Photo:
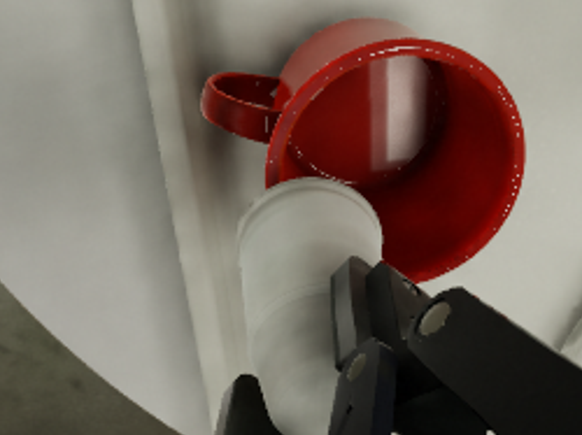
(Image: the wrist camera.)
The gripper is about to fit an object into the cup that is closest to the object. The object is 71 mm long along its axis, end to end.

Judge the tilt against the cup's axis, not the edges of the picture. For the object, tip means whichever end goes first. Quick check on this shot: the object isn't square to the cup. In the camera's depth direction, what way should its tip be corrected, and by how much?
Away from the camera, 4°
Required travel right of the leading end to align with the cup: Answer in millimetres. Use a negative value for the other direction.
35
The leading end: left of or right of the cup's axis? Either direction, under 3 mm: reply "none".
Left
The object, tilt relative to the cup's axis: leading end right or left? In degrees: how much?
1 degree right
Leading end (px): [308, 242]
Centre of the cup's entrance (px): [400, 176]
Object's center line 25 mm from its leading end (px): [315, 290]
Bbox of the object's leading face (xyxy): [234, 176, 380, 301]
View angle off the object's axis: 32 degrees
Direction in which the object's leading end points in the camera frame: [-0.12, -0.52, 0.84]
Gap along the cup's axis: 26 mm
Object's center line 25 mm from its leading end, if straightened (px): [315, 285]
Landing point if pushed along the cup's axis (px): [302, 206]
